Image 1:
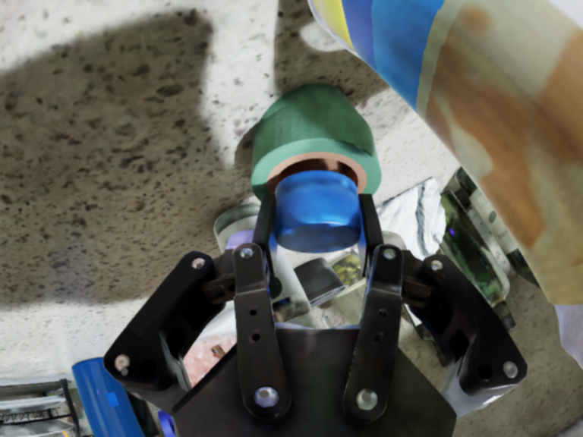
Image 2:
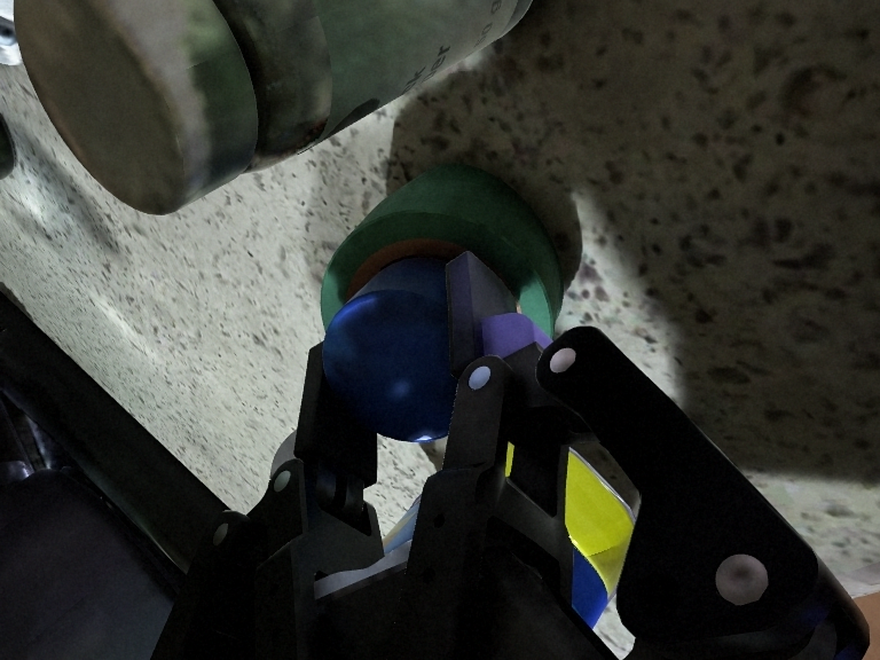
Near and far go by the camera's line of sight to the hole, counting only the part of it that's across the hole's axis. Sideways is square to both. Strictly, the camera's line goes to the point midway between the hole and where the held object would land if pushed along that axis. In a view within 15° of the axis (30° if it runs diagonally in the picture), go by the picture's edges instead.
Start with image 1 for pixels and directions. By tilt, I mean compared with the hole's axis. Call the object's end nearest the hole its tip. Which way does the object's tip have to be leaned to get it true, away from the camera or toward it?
Away
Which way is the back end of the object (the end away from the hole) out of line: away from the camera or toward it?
Away from the camera
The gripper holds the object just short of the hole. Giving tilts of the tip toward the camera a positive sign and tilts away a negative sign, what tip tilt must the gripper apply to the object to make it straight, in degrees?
-6°
